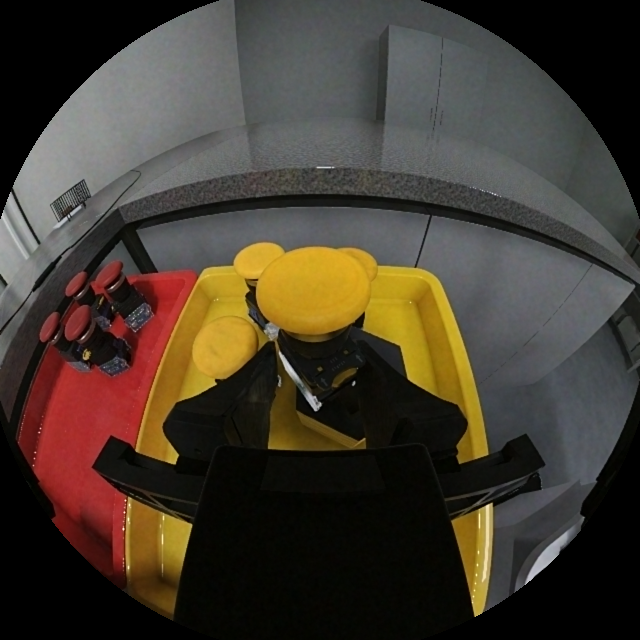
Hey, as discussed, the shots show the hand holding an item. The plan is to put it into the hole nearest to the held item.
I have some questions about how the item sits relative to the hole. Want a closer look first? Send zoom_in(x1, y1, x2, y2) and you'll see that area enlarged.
zoom_in(210, 250, 470, 510)
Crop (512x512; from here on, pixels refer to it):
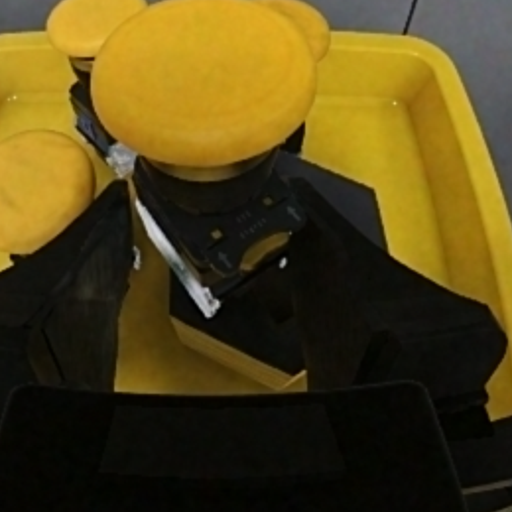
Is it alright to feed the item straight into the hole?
No. Roll the item 3.3° clockwise, as seen from its rear end. Move the item 19.2 mm right and 4.5 mm away from the camera. Then push it straight in.
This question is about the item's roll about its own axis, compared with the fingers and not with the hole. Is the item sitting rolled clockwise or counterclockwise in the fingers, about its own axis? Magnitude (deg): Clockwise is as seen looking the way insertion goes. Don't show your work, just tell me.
Counterclockwise, 34.4°
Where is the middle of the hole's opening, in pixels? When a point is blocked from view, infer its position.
[282, 248]
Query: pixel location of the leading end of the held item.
[217, 249]
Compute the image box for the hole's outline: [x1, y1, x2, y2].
[206, 180, 359, 326]
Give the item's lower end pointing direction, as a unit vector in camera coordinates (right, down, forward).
[0.03, 0.62, 0.79]
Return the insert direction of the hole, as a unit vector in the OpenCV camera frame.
[0.02, 0.61, 0.79]
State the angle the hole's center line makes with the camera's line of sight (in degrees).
24.5°
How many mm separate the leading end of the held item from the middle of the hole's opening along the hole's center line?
4.0 mm
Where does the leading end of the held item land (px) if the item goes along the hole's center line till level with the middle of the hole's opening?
[217, 254]
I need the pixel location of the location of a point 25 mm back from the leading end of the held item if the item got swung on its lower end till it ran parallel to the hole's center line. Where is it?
[215, 208]
